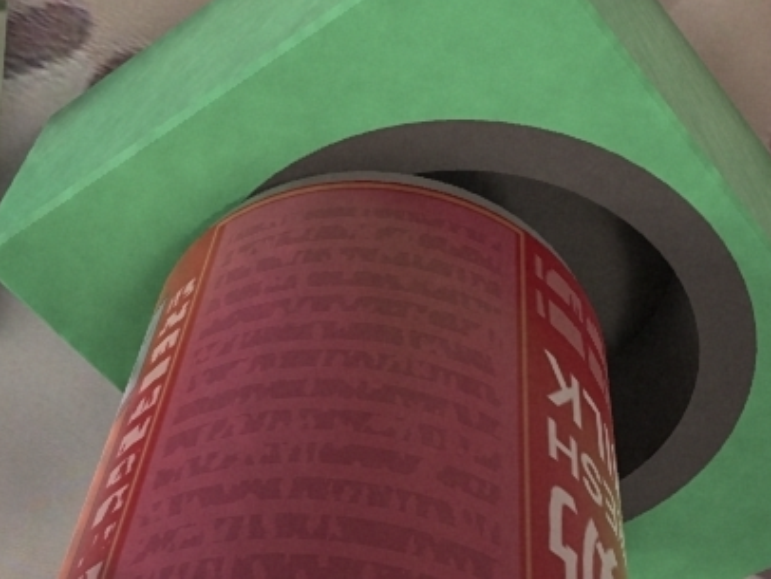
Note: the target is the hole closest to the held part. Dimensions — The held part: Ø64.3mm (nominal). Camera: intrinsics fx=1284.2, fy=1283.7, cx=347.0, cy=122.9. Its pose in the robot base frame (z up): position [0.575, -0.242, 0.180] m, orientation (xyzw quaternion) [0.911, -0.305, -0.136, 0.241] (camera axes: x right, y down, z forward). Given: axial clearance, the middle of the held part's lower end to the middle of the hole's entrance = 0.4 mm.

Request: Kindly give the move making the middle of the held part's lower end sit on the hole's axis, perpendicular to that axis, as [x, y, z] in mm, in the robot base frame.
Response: [9.3, -8.6, 0.0]
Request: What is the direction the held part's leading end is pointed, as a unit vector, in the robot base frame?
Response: [0.00, -0.01, -1.00]
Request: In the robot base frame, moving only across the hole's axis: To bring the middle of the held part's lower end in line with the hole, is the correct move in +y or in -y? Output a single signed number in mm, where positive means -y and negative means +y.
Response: 8.6
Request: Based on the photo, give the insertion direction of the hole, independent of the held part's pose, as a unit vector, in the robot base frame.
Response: [0.00, 0.00, -1.00]
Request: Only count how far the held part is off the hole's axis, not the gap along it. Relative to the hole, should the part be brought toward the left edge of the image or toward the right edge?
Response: It should be brought toward the right edge.
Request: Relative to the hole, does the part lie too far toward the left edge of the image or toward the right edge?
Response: It lies too far toward the left edge.
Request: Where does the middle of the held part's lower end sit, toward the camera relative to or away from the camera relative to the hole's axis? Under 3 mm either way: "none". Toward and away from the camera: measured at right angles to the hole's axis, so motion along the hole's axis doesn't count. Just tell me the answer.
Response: none
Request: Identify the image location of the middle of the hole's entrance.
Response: [465, 360]
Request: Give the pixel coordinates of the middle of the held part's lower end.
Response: [377, 351]
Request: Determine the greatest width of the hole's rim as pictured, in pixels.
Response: 459
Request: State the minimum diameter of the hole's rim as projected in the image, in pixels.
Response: 346
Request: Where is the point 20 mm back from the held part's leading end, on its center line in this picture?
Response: [364, 452]
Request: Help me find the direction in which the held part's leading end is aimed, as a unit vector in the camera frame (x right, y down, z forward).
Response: [0.10, -0.51, 0.85]
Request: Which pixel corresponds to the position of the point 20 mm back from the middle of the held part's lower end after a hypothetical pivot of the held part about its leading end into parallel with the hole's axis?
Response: [365, 453]
